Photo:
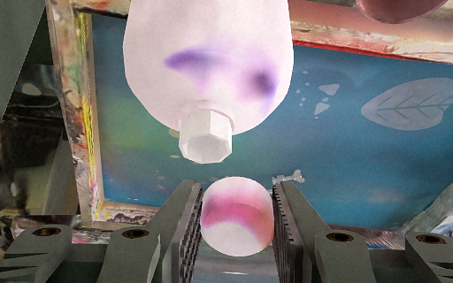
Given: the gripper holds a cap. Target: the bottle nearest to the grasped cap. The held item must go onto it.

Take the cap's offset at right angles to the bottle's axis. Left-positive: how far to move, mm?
13.7 mm
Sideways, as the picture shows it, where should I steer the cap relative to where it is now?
Further left
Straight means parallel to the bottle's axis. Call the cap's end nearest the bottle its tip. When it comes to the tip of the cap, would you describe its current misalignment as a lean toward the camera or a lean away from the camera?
Away
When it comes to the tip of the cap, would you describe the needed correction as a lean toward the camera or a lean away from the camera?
Toward
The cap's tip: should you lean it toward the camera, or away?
toward
